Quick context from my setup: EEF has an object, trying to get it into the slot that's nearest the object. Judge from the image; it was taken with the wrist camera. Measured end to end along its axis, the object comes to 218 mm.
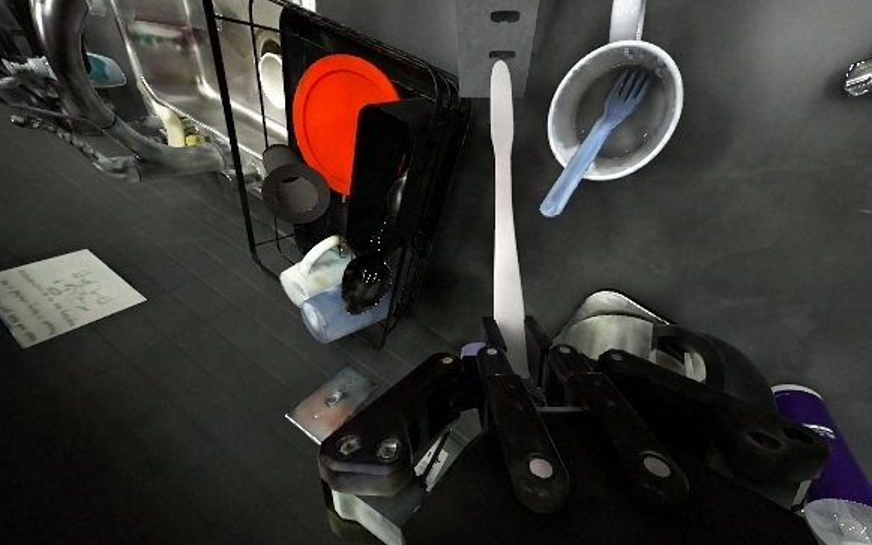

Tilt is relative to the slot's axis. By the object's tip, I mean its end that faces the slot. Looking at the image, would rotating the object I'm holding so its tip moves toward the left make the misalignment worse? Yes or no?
Yes
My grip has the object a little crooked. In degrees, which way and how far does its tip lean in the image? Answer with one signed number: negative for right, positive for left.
5°
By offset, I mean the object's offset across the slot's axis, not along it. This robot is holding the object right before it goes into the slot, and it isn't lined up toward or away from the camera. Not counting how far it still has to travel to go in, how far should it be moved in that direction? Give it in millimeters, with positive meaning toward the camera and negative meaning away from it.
-6.8 mm
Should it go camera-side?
No.
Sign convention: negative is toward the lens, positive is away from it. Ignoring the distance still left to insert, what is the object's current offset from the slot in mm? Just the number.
-6.8
